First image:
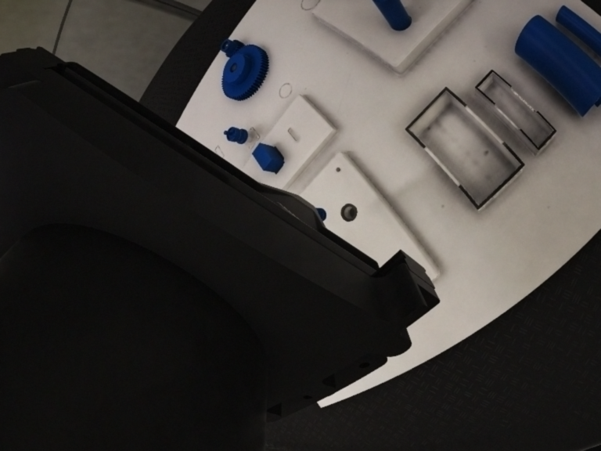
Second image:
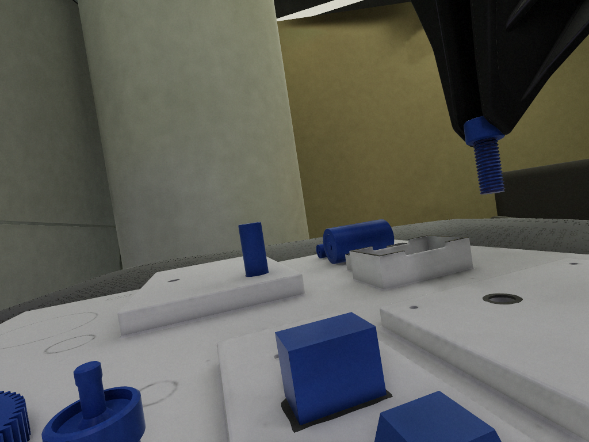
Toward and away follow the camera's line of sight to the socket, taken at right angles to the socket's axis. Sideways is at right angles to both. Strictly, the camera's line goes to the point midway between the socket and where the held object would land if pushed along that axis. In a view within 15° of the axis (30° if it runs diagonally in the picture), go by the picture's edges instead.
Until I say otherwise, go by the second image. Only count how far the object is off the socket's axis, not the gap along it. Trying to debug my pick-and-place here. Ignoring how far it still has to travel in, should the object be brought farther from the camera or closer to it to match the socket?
Closer
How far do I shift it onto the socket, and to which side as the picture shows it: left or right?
1 mm to the left
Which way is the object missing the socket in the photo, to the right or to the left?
It's missing it to the right.
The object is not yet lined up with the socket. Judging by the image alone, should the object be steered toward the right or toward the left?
Toward the left
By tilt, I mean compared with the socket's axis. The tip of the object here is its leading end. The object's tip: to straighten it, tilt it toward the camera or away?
Away, by 5.9°.
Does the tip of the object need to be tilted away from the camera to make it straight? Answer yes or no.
yes
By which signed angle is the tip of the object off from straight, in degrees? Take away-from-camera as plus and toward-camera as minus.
-5.9°
